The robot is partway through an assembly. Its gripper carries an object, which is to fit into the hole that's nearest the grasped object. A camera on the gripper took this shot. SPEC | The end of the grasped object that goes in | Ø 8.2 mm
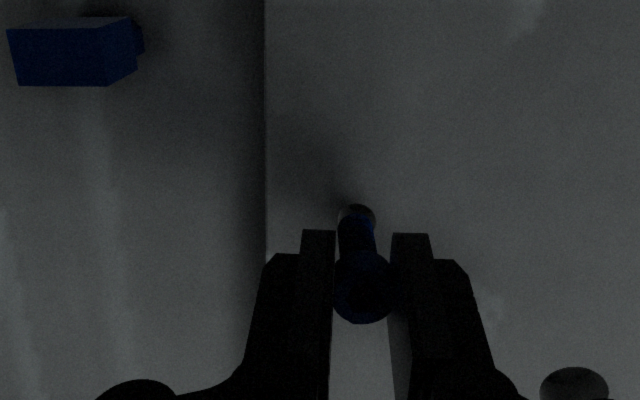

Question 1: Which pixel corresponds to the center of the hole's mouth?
[356, 221]
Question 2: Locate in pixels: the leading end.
[354, 228]
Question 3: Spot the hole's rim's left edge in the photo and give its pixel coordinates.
[338, 216]
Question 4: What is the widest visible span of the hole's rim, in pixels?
37
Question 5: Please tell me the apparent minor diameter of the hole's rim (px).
33
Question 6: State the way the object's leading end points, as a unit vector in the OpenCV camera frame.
[-0.02, -0.45, 0.89]
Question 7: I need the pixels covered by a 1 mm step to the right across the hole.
4.2
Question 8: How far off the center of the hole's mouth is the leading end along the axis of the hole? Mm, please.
4.7 mm
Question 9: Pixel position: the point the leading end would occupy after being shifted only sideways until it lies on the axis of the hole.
[354, 229]
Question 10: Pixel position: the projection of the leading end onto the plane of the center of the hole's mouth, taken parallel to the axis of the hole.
[356, 219]
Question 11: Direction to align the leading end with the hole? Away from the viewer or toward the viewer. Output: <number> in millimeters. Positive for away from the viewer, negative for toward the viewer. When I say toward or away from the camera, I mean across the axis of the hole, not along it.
0.4
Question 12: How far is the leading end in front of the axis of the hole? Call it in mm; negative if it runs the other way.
0.4
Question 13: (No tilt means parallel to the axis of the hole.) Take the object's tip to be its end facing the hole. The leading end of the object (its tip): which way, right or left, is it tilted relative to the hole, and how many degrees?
Left, 10°
